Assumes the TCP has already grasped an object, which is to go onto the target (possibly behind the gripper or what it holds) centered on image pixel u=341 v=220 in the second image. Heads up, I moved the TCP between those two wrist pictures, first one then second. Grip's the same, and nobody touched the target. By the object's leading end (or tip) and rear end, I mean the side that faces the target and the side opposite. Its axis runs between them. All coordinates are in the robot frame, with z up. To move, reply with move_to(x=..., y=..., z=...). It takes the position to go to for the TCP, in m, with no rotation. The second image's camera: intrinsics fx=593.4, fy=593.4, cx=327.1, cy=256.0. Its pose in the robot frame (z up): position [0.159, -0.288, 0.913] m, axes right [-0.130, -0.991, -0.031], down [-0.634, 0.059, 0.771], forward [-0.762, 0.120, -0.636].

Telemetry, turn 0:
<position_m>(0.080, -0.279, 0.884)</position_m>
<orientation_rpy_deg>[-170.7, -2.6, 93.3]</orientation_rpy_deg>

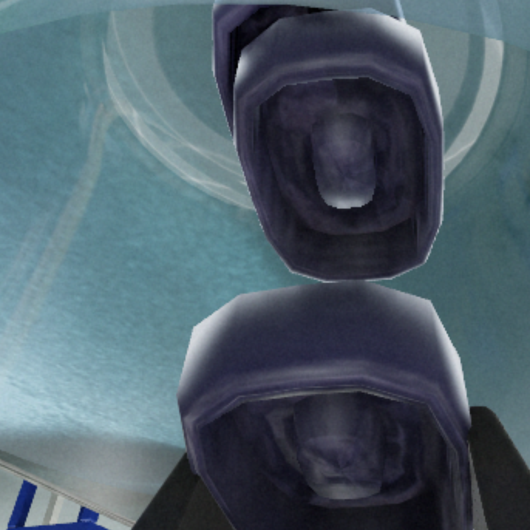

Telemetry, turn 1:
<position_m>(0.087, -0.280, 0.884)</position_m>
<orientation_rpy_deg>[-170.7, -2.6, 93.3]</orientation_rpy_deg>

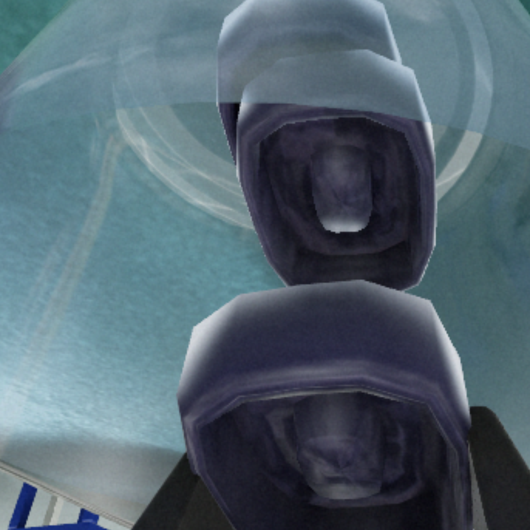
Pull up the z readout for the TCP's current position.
0.884 m
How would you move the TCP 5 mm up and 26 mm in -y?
move_to(x=0.087, y=-0.306, z=0.889)
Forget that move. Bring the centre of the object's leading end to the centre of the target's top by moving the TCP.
move_to(x=0.087, y=-0.280, z=0.850)
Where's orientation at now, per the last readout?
[-170.7, -2.6, 93.3]
